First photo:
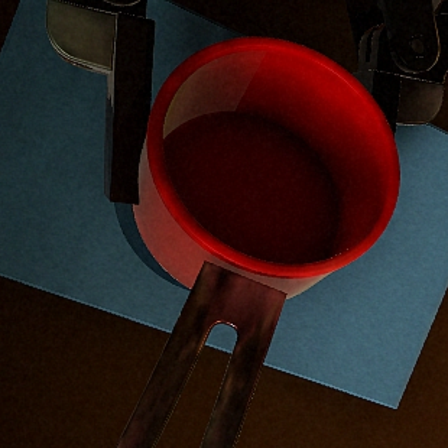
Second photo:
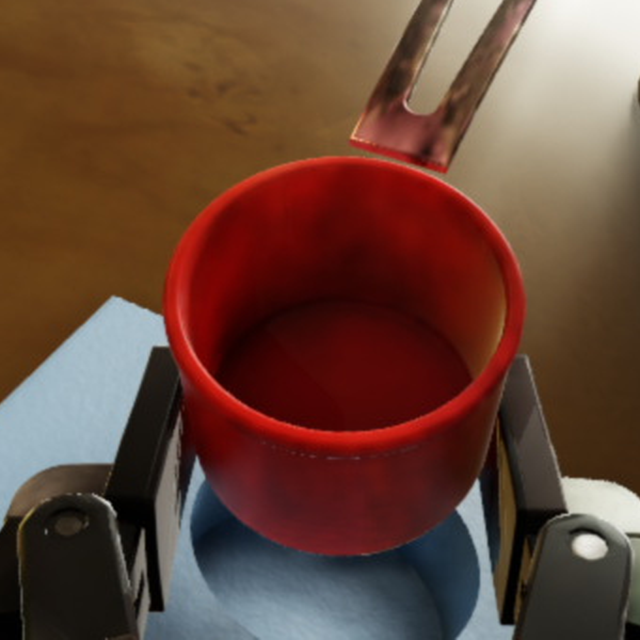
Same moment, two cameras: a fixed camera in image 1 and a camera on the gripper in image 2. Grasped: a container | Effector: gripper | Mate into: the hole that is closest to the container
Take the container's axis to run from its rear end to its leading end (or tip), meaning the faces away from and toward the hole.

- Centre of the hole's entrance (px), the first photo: (223, 198)
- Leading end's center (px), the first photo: (245, 205)
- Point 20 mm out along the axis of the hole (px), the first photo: (216, 200)
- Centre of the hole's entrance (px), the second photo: (338, 538)
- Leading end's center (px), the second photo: (342, 415)
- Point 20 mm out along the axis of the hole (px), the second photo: (369, 460)
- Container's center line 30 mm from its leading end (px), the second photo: (344, 311)
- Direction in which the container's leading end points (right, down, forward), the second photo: [-0.04, 0.61, 0.79]
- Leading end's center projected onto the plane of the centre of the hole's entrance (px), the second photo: (300, 530)
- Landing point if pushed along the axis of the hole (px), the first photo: (251, 202)

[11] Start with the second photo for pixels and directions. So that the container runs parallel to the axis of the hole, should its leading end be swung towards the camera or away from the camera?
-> Towards

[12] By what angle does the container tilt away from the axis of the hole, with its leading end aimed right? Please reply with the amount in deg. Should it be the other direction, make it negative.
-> +9

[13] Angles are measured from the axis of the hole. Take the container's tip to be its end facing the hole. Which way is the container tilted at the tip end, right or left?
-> Right

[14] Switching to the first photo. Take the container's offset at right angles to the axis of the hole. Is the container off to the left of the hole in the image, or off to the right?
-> It's off to the right.
